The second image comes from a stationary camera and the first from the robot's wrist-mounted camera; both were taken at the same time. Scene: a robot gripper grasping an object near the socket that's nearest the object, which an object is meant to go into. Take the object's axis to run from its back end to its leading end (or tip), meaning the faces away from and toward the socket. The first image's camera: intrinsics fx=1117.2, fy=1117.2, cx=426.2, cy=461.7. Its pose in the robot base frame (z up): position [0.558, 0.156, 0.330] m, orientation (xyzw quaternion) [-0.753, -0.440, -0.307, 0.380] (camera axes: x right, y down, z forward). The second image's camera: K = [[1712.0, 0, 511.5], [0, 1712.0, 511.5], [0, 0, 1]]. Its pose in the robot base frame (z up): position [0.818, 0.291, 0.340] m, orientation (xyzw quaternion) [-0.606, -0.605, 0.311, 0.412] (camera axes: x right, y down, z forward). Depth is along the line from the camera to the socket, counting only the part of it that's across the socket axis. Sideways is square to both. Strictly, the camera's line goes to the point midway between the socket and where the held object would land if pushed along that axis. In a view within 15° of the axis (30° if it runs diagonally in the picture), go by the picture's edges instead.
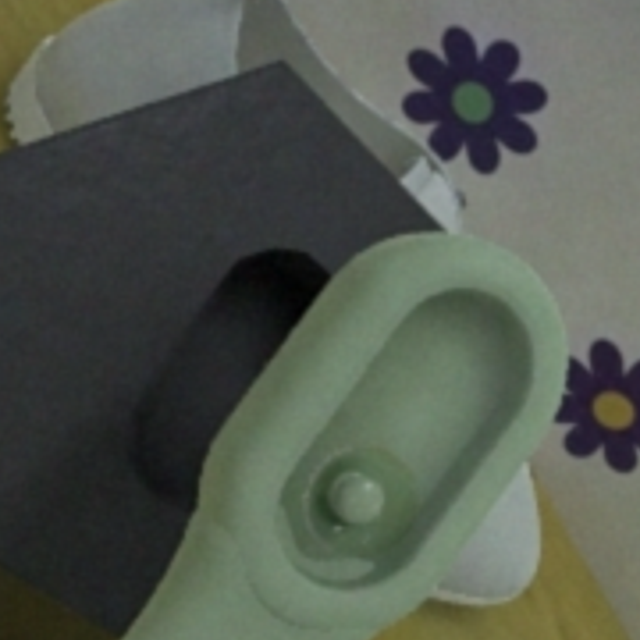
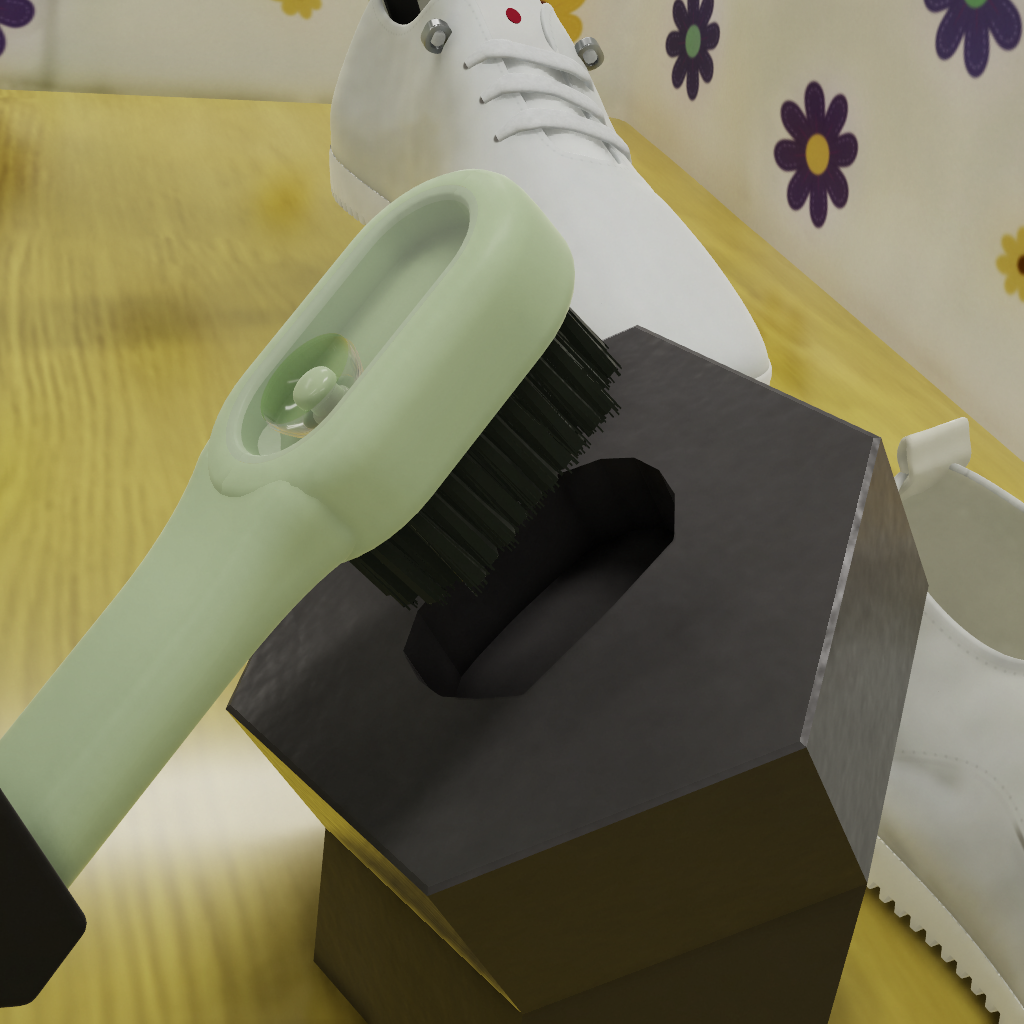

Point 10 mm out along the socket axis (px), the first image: [268, 385]
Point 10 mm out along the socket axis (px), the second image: [523, 539]
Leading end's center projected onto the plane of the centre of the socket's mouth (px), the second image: [563, 580]
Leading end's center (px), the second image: [506, 477]
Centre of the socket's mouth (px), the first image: [245, 381]
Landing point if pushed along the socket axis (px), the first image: [264, 389]
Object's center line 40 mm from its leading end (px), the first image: [405, 441]
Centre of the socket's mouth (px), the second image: [543, 574]
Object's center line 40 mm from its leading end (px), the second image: [353, 324]
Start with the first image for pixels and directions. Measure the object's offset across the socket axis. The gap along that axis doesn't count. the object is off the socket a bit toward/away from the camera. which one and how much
away, 4.3 mm
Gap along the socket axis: 27.7 mm
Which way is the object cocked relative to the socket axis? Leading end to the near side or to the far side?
Far side
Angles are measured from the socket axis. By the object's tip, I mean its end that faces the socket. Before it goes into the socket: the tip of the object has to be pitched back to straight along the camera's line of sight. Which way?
Toward the lens
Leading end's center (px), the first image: [332, 402]
